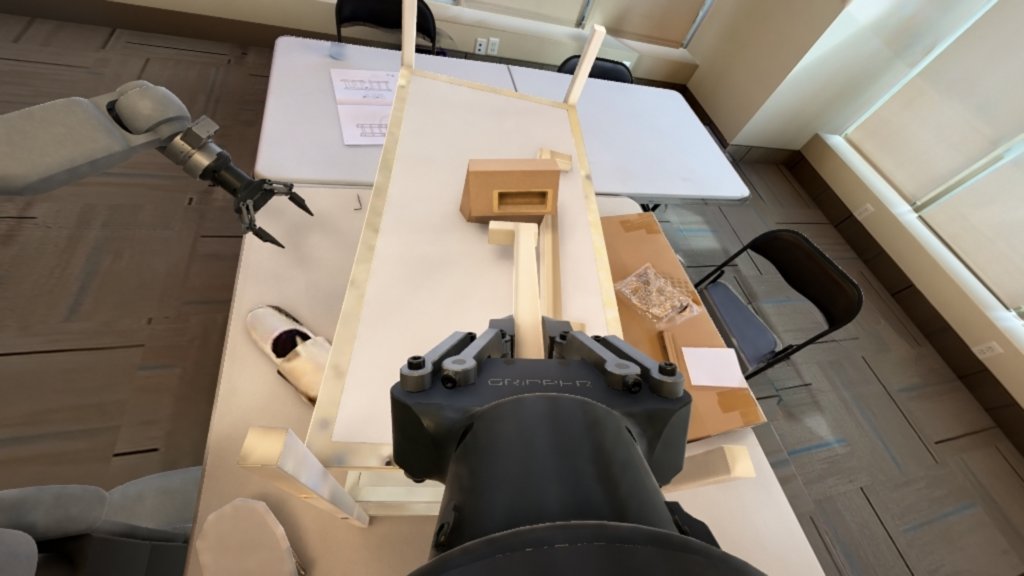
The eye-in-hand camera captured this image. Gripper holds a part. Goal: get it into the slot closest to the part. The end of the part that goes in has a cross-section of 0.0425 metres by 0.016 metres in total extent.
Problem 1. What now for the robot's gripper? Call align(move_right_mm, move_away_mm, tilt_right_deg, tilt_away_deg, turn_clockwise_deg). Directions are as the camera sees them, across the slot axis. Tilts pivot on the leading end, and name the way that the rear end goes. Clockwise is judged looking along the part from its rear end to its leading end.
align(13.3, -18.9, 4, 5, -3)

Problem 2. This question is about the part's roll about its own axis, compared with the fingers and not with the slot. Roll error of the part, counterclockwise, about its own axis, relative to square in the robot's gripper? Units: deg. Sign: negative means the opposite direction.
-2
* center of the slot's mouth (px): (522, 201)
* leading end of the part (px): (513, 229)
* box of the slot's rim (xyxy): [497, 191, 548, 210]
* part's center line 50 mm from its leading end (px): (512, 256)
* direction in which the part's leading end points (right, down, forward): [0.01, -0.54, 0.84]
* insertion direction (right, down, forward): [-0.07, -0.59, 0.80]
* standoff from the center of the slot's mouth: 14.7 mm
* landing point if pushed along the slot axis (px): (511, 222)
